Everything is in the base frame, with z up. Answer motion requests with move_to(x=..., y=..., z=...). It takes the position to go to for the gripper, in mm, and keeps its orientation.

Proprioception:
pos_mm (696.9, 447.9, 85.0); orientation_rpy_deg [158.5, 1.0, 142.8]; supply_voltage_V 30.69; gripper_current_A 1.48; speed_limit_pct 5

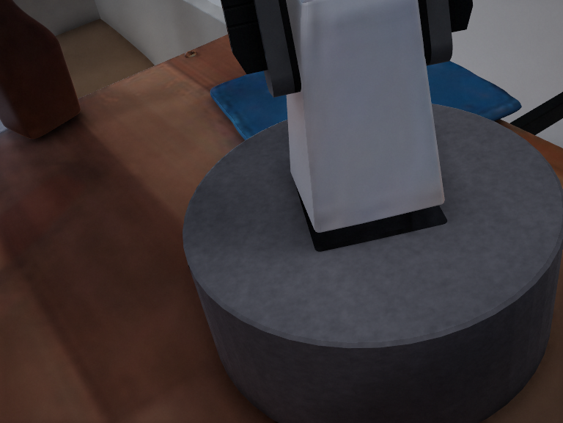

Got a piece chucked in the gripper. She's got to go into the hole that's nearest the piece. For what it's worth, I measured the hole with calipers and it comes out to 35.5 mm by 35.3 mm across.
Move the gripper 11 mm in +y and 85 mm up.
move_to(x=696.9, y=458.9, z=170.0)

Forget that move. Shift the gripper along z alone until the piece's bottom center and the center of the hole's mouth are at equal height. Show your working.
Now at (696.9, 447.9, 85.0)
Move by (0.0, 0.0, -3.7)
x: 696.9 + 0.0 = 696.9
y: 447.9 + 0.0 = 447.9
z: 85.0 - 3.7 = 81.3
So: move_to(x=696.9, y=447.9, z=81.3)
